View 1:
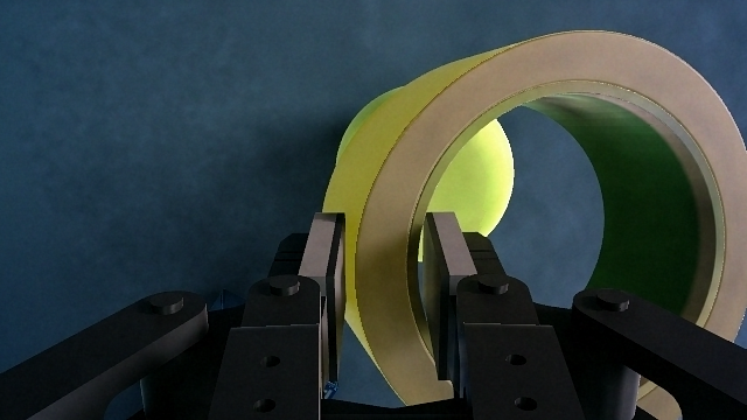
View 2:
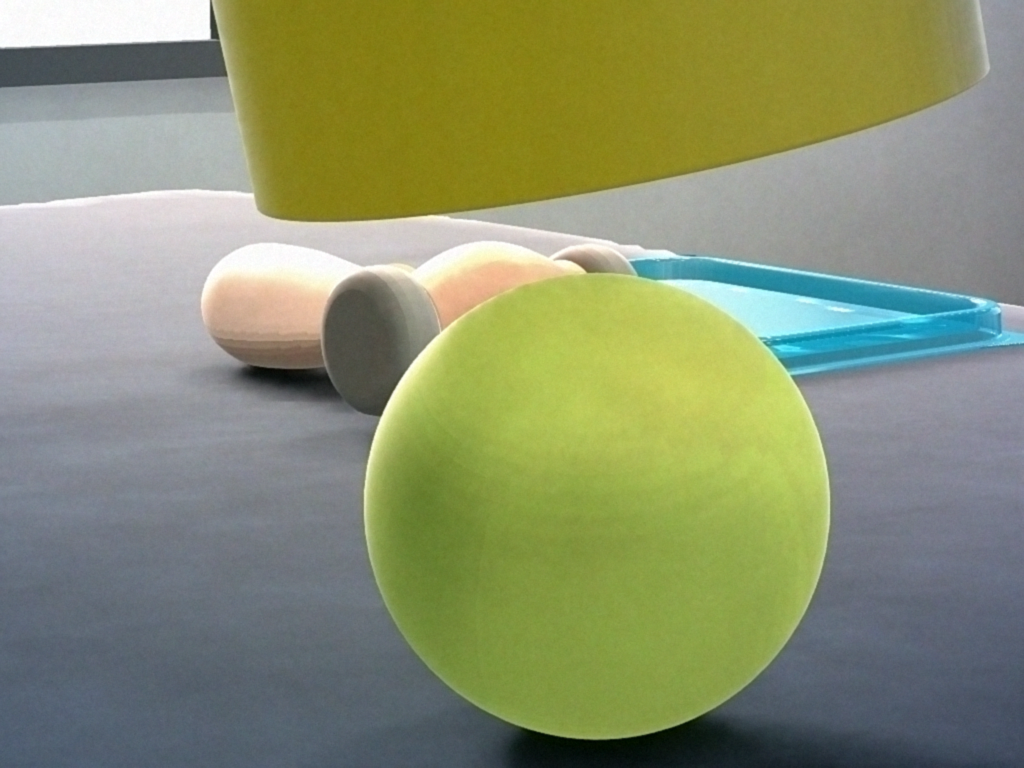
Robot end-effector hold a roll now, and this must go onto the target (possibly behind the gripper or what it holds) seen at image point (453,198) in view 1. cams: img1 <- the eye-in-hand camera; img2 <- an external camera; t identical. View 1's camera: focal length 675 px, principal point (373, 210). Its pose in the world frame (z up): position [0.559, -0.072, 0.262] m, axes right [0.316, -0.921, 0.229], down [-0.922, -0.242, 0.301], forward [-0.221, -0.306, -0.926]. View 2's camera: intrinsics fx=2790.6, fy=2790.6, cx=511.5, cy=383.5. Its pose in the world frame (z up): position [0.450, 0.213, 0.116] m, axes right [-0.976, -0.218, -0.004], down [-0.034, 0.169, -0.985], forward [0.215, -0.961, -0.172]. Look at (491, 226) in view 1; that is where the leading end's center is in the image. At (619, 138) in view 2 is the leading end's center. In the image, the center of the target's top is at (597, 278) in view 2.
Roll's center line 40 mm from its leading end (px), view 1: (555, 249)
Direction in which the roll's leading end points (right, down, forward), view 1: [-0.22, -0.11, 0.97]
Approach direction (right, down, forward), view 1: [-0.23, -0.30, 0.93]
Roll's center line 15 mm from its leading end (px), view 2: (599, 31)
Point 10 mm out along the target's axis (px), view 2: (597, 205)
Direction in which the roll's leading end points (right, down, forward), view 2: [0.19, 0.96, 0.19]
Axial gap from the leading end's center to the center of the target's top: 18.7 mm
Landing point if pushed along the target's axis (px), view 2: (618, 272)
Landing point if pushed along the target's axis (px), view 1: (469, 208)
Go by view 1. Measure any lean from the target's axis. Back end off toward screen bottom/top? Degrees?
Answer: Toward screen top, 11°
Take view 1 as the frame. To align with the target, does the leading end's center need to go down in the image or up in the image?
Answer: Up
